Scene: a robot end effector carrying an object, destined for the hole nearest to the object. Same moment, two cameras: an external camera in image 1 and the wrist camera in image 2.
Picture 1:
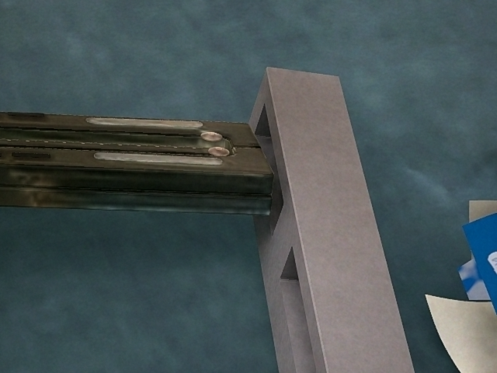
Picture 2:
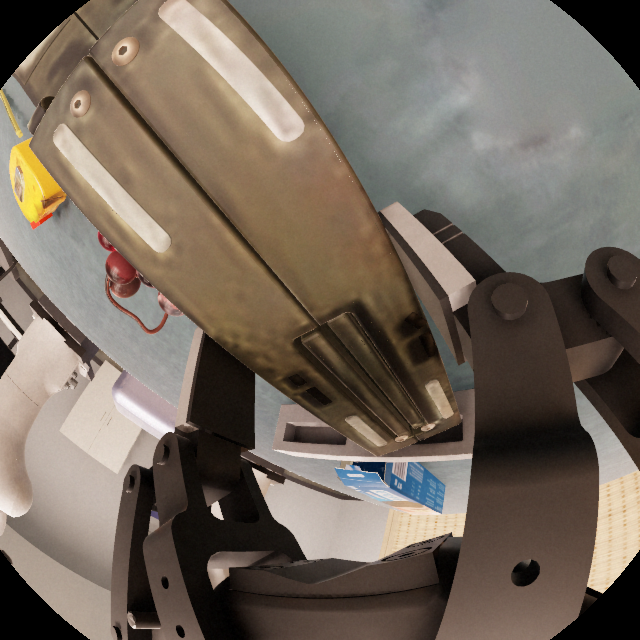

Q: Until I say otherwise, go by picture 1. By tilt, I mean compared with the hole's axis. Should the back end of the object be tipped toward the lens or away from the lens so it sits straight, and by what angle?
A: Toward the lens, 3°

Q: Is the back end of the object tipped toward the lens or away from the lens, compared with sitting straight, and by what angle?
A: Away from the lens, 3°

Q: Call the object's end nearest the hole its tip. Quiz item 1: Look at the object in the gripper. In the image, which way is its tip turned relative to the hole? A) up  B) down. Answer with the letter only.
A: A

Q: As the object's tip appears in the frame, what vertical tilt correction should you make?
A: Tip tilted down
